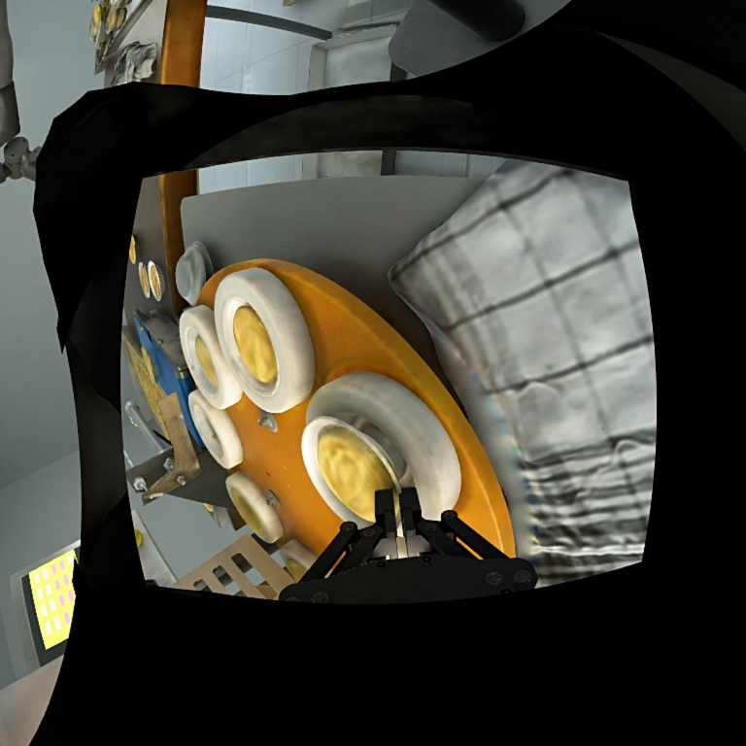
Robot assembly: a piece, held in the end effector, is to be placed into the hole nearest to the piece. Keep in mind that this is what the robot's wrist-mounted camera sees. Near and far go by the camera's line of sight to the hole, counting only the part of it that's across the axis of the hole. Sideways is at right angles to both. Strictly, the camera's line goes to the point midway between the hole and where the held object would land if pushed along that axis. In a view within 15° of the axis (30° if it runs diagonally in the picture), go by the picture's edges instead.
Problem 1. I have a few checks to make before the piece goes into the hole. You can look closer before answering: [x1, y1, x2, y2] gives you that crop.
[290, 370, 470, 550]
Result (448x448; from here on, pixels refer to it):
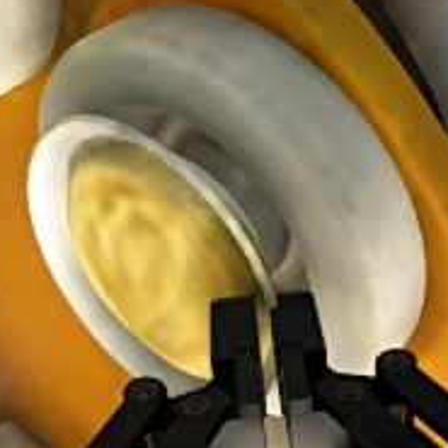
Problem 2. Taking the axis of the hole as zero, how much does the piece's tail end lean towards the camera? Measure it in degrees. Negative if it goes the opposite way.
2
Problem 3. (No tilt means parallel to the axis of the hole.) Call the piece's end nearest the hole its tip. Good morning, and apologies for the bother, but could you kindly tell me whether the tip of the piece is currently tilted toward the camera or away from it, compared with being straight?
Away
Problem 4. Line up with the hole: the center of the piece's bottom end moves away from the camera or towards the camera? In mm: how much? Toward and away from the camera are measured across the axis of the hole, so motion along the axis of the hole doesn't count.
Away, 4.6 mm
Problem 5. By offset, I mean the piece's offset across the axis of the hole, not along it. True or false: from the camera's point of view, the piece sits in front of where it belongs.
True
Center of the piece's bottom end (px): (187, 242)
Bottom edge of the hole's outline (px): (281, 365)
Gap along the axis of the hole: 2.4 mm
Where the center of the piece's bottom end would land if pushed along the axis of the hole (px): (194, 237)
